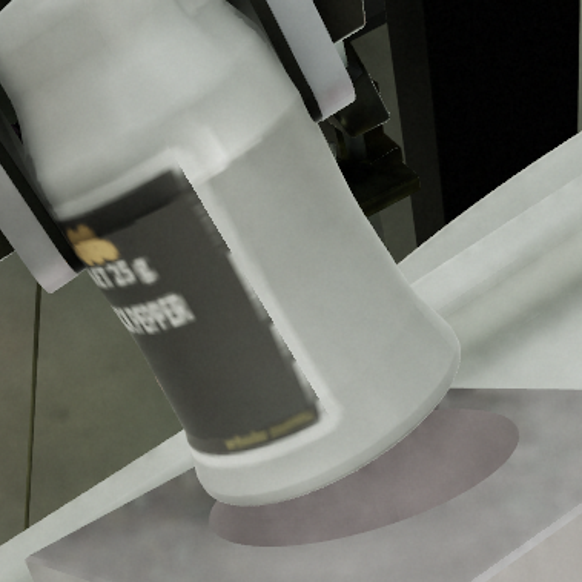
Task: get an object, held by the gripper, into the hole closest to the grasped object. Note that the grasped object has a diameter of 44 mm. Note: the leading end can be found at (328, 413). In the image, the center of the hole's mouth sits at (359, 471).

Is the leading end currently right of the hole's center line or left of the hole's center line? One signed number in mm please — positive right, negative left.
-1.8
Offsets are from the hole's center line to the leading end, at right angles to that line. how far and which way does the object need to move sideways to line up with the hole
1.8 mm right
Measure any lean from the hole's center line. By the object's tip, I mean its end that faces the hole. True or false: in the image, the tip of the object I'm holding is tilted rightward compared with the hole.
True
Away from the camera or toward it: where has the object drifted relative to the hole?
Away from it
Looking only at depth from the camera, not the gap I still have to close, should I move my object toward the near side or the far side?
Toward the near side.
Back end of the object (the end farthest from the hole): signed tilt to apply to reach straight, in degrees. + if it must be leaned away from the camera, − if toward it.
9°
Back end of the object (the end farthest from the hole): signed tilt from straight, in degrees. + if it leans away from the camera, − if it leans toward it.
-9°
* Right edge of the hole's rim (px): (514, 423)
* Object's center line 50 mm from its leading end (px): (152, 118)
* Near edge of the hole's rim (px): (378, 528)
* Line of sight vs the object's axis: 66°
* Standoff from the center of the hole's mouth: 9.1 mm
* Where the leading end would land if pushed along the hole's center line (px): (345, 467)
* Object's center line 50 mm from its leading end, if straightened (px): (224, 80)
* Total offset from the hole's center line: 4.2 mm
